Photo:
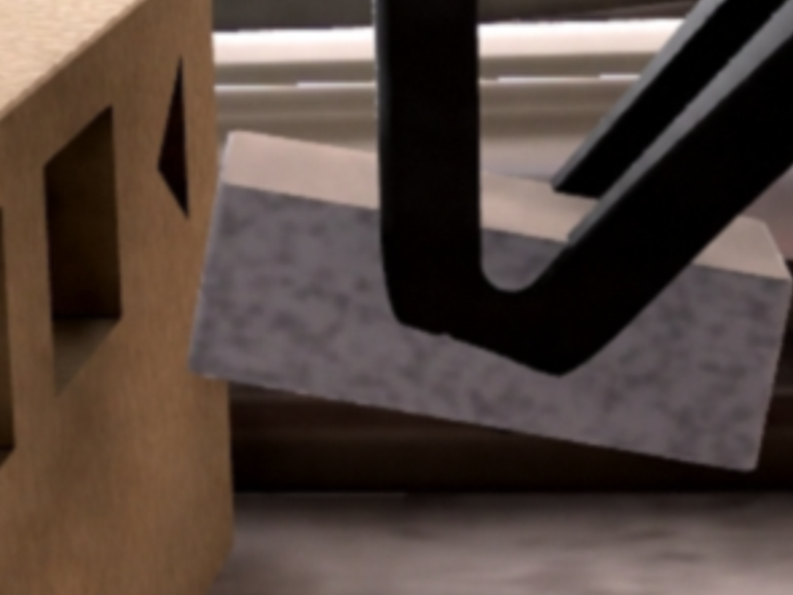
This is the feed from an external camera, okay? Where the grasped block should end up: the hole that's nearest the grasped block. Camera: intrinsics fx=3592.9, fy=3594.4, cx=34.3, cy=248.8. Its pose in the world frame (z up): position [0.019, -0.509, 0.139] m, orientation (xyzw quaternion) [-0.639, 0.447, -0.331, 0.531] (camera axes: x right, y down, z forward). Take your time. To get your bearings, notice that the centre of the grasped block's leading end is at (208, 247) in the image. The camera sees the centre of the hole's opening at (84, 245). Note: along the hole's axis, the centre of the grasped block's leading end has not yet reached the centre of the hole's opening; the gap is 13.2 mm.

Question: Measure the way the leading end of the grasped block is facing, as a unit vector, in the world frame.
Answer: [-0.29, 0.94, 0.20]
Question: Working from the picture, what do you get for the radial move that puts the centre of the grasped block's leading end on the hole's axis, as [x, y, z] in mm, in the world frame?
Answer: [0.0, 0.0, 0.2]
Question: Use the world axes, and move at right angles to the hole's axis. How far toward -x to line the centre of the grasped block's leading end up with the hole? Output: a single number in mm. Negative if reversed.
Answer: 0.0
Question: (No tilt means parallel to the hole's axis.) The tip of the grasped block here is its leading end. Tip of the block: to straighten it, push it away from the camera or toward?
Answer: Away
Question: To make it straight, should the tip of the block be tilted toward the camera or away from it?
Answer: The tip should be tilted 10° away from the camera.
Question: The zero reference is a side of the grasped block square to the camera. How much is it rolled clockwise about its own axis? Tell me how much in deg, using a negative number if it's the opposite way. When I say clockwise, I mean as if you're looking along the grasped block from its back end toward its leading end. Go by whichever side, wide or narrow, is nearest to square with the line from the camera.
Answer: -13
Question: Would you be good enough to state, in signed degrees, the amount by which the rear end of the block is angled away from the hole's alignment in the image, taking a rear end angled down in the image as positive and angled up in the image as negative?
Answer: +10°
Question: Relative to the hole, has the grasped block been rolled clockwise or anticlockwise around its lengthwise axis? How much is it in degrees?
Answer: 1 deg clockwise
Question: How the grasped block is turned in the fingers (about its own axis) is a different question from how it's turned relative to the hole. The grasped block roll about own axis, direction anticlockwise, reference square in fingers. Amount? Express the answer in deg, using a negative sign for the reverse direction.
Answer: -1
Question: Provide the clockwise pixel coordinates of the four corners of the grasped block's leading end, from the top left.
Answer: (229, 127), (199, 305), (184, 374), (217, 182)
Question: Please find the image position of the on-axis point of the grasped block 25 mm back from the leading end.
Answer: (445, 288)
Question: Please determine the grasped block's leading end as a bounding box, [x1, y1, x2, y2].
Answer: [184, 127, 229, 374]
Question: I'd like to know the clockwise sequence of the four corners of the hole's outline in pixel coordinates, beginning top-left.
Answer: (43, 165), (111, 102), (122, 317), (55, 399)
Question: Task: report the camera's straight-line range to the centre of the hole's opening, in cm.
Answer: 37.8 cm
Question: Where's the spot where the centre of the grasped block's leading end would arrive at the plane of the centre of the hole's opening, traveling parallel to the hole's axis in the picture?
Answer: (84, 247)
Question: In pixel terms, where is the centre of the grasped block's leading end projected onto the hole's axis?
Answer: (208, 245)
